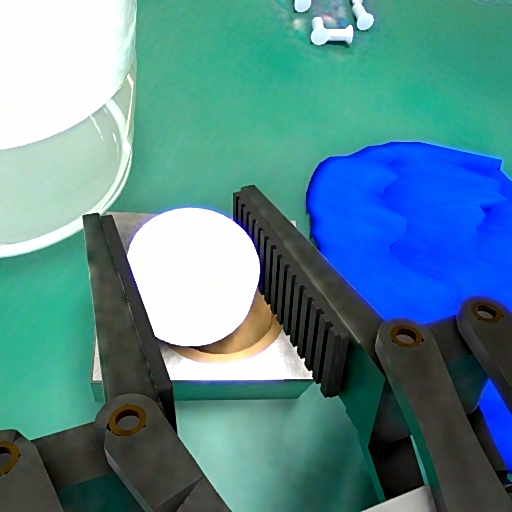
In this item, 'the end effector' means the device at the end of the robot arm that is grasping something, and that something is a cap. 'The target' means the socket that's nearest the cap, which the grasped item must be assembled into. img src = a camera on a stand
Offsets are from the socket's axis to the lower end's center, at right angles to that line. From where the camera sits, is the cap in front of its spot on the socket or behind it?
in front
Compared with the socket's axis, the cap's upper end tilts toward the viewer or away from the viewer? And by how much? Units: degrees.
1 deg away
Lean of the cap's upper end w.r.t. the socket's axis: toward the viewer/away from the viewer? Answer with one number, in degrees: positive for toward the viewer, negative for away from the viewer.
-1
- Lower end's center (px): (190, 288)
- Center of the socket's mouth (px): (218, 295)
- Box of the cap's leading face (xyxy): [126, 235, 251, 347]
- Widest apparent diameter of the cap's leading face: 125 px
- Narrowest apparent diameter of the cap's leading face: 111 px
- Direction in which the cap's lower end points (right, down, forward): [-0.18, 0.49, 0.85]
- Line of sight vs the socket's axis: 26 deg
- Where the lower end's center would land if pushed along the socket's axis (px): (188, 296)
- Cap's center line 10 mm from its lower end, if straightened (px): (193, 272)
